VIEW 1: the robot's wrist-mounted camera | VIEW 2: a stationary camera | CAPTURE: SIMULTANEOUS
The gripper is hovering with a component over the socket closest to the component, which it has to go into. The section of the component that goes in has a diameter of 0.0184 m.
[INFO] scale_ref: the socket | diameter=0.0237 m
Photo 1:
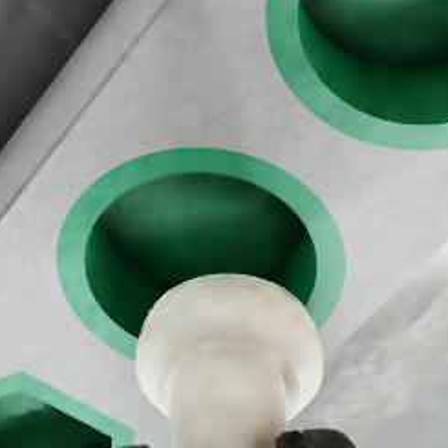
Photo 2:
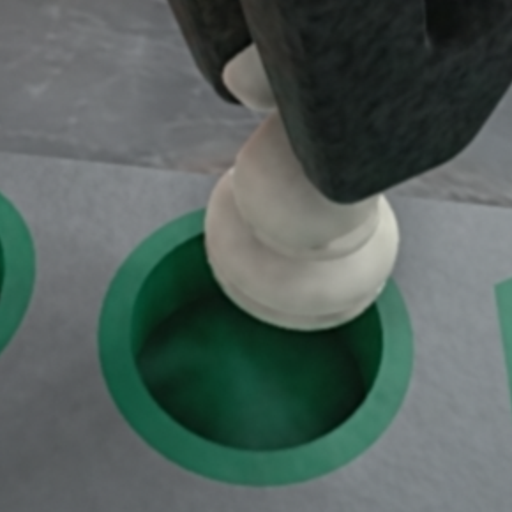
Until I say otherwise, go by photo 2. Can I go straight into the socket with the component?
No. Tilt the component's rear end 2.8 degrees left and 3.0 degrees closer to the camera, pivoting on its leading end. Move the component 2.5 mm left and 5.9 mm closer to the camera. Then push it straight in.
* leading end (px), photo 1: (229, 332)
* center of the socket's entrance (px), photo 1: (200, 267)
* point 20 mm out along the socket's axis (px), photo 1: (193, 420)
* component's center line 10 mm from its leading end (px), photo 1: (229, 413)
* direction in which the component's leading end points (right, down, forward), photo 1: [0.04, -0.52, 0.85]
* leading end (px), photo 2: (295, 255)
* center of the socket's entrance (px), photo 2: (258, 325)
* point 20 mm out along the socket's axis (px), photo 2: (280, 173)
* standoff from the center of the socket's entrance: 3.1 mm
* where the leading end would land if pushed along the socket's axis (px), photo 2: (291, 277)
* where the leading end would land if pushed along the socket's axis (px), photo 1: (229, 311)
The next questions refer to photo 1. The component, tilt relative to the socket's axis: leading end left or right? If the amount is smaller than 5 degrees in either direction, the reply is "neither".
neither
